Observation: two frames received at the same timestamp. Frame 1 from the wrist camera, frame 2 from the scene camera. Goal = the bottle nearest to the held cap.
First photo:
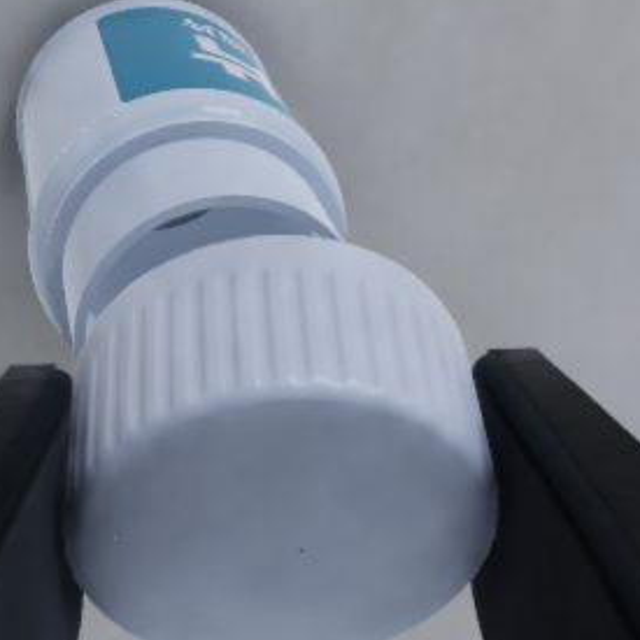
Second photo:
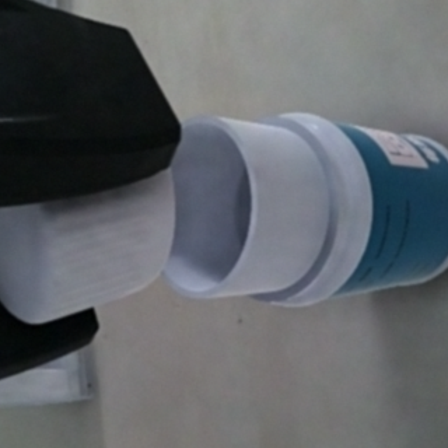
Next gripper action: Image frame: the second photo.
Tilt the held cap's rear end 16° up in the image and 4° farther from the camera, pivoting on its leading end. Shift the held cap 3 mm down in the image and 1 mm closer to the camera. Then guide it straight on.
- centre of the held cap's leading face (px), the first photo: [271, 385]
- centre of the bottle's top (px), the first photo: [224, 332]
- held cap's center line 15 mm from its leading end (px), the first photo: [282, 514]
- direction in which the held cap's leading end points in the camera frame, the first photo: [-0.09, -0.60, 0.80]
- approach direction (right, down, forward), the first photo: [-0.23, -0.38, 0.90]
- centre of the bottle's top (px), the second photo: [193, 206]
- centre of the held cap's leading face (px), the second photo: [101, 177]
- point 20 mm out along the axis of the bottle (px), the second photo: [84, 199]
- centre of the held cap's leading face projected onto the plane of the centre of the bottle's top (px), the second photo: [190, 185]
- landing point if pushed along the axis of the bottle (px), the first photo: [238, 302]
